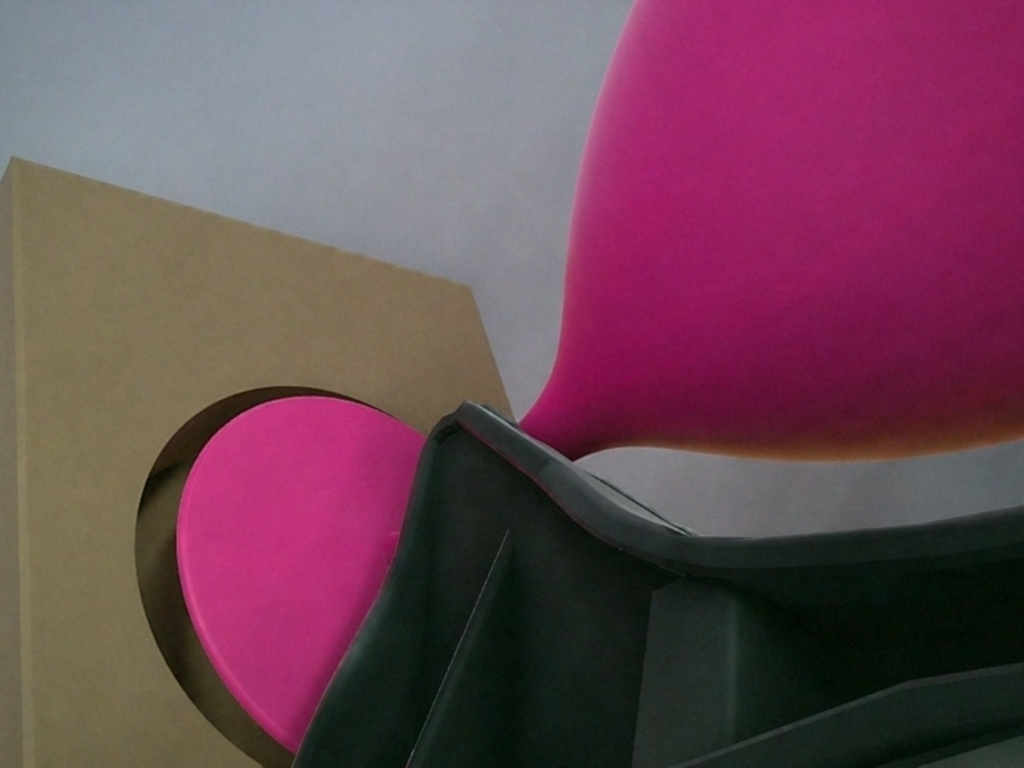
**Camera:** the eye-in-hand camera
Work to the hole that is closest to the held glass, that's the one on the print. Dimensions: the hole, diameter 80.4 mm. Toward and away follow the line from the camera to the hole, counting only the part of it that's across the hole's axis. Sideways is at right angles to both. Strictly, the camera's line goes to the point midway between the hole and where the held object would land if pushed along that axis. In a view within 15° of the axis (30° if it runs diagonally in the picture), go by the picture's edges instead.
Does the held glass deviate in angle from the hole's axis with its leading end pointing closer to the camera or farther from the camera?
Closer
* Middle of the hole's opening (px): (355, 569)
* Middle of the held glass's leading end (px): (377, 577)
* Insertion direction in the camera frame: [-0.61, 0.55, 0.57]
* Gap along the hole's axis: 4 mm
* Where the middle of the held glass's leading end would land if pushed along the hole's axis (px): (364, 588)
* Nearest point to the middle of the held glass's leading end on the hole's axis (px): (368, 558)
